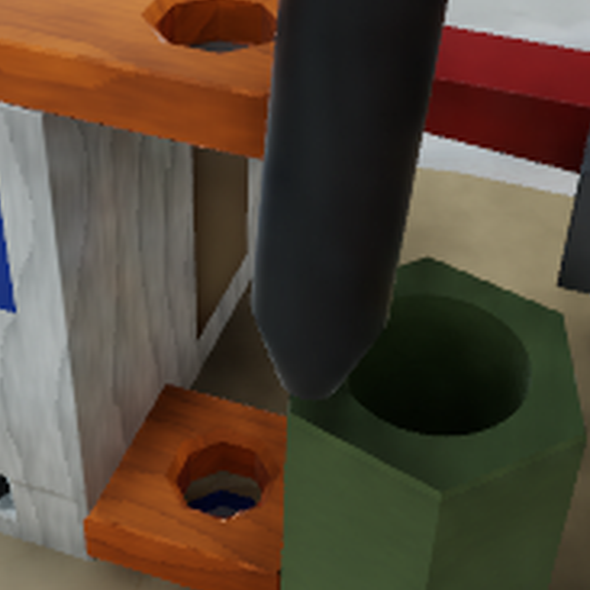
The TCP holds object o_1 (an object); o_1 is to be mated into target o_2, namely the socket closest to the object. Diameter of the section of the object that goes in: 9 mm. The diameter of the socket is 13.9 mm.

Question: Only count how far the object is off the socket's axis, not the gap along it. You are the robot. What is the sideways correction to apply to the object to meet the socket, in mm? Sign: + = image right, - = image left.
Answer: +8.5 mm
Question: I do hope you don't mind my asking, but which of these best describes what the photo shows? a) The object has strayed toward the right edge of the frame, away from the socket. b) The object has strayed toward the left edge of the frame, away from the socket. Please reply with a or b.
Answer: b
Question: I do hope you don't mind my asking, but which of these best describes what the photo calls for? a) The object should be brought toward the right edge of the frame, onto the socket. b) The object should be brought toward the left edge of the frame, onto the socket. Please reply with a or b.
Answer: a
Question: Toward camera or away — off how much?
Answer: 4.8 mm toward the camera.
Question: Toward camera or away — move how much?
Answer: 4.8 mm away from the camera.
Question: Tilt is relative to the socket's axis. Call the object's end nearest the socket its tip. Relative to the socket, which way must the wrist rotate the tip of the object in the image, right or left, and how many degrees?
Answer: Right, 4 degrees
